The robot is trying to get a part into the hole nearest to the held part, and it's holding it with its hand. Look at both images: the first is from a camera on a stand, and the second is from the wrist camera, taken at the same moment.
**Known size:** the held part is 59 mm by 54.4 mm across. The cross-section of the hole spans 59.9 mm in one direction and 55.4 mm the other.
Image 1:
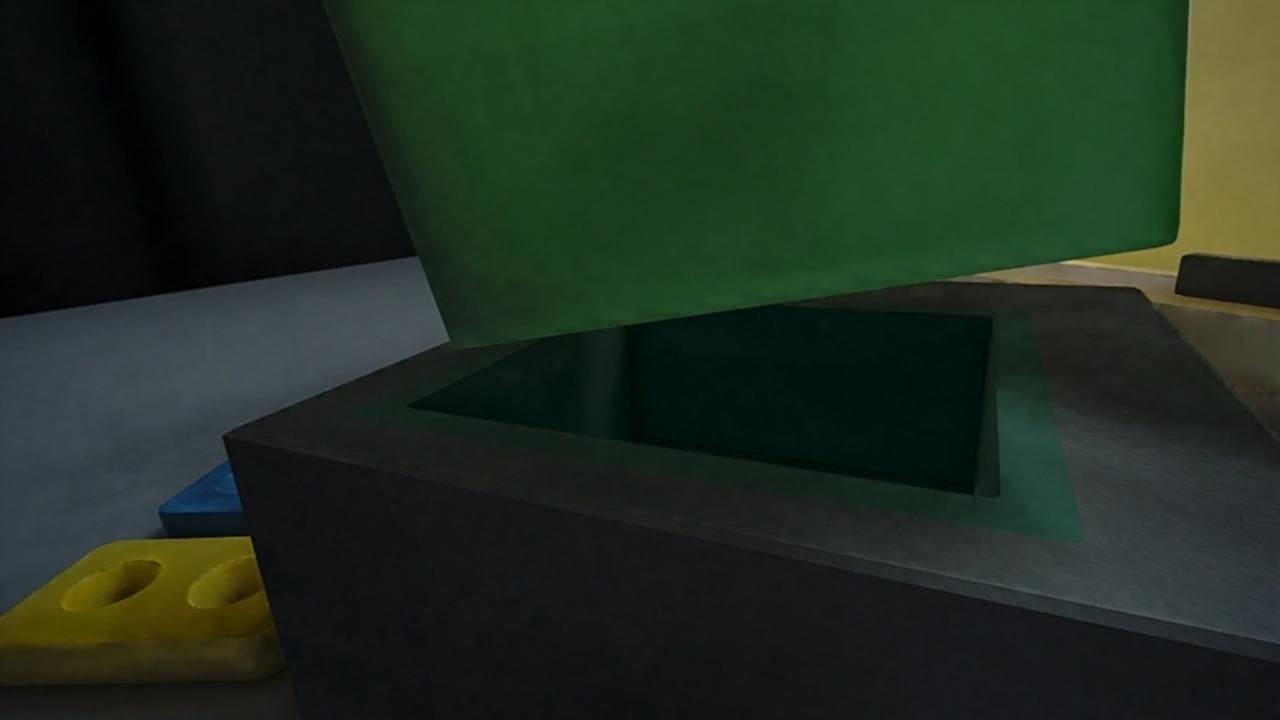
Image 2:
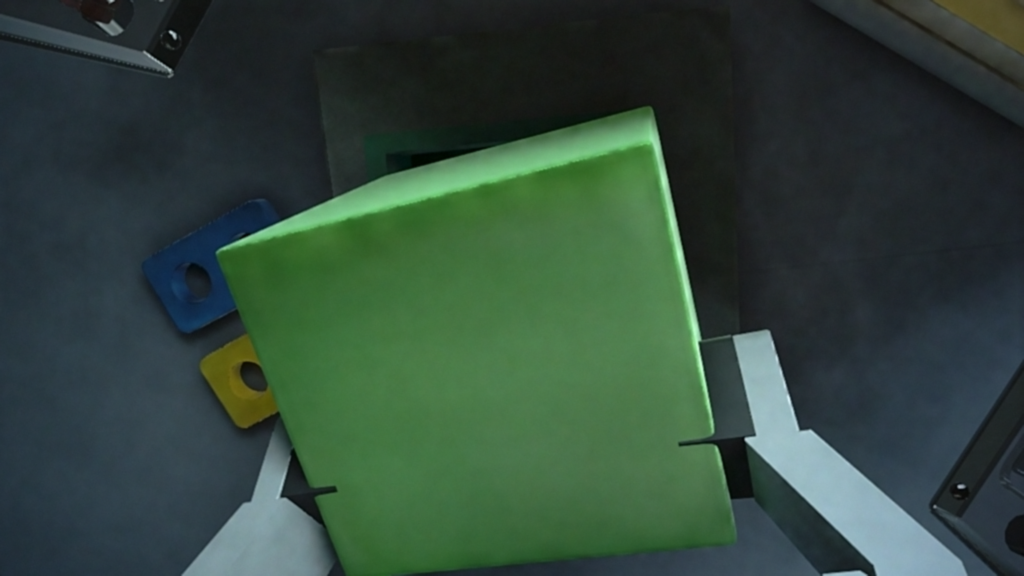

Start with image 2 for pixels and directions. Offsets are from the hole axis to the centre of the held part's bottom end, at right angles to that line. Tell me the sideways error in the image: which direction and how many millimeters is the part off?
Right, 5.8 mm
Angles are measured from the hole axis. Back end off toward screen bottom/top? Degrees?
Toward screen bottom, 8°
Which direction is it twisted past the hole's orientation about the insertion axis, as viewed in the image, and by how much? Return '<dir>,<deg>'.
counterclockwise,9
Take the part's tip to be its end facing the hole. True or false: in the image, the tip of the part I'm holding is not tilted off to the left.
True
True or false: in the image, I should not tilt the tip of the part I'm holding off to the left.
False
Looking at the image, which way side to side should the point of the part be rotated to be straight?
Left
